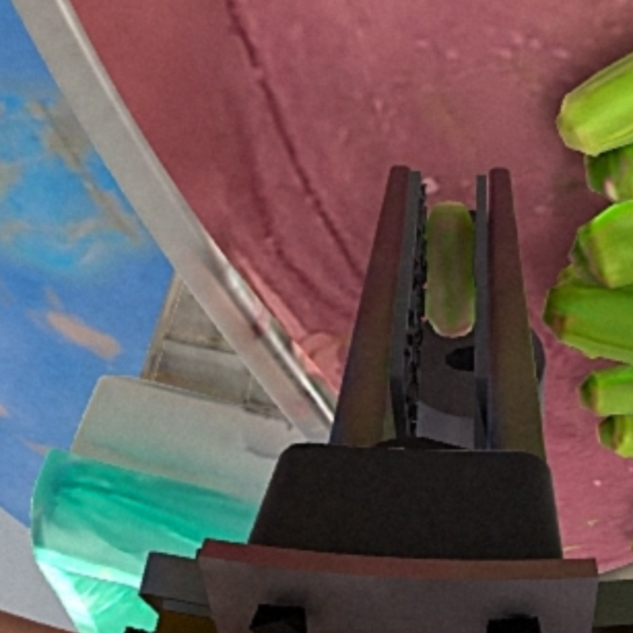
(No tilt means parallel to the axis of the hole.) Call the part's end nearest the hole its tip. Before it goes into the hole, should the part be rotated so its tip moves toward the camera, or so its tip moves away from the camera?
It should be rotated so its tip moves away from the camera.
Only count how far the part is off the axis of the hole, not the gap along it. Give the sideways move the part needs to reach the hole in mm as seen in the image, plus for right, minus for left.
+4.0 mm
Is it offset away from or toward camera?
Toward
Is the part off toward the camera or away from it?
toward
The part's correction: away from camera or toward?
Away from the camera.
